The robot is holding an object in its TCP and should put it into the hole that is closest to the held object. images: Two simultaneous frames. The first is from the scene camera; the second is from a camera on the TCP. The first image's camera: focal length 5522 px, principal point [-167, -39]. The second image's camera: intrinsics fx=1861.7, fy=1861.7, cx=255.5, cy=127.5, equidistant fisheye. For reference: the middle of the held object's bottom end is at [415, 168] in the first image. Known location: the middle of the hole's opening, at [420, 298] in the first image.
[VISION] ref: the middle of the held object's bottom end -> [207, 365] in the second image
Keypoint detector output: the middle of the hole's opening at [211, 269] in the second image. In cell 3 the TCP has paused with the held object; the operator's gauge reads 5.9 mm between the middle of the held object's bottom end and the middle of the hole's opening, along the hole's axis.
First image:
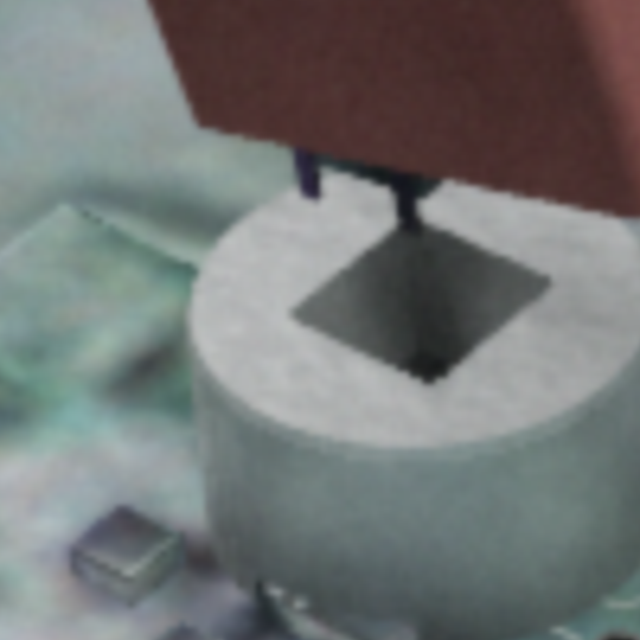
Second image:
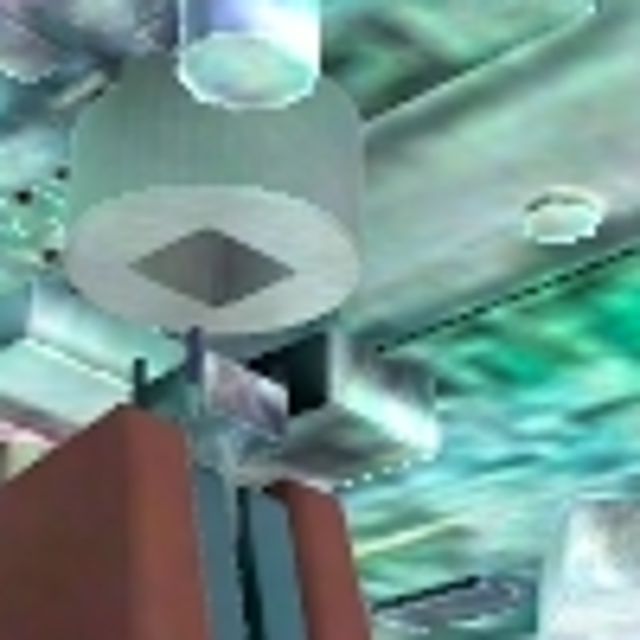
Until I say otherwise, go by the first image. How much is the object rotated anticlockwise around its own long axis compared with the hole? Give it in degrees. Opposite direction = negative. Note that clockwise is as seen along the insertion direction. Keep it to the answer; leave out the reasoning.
1

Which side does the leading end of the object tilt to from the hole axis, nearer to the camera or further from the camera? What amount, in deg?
Nearer, 2 degrees

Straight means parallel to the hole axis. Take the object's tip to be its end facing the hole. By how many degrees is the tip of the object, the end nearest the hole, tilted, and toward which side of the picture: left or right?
5° to the right

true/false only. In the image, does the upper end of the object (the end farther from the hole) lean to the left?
true

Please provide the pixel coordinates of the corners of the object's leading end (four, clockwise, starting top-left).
[301, 196], [412, 102], [528, 140], [417, 237]

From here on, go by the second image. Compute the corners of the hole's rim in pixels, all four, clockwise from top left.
[122, 266], [207, 225], [300, 272], [216, 310]

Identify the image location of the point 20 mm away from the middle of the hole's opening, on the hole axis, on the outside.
[200, 607]

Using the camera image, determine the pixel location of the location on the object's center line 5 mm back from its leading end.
[208, 445]

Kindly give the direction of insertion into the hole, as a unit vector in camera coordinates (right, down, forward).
[0.02, -0.84, 0.54]

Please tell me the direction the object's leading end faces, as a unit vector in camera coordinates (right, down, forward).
[-0.02, -0.80, 0.61]

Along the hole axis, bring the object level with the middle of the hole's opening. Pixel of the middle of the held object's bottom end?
[211, 270]

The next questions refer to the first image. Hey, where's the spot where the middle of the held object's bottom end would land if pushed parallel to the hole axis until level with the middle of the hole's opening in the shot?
[424, 298]

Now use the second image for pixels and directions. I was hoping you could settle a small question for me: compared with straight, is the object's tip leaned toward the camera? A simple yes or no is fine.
No

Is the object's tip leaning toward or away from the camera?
It's leaning away from the camera.
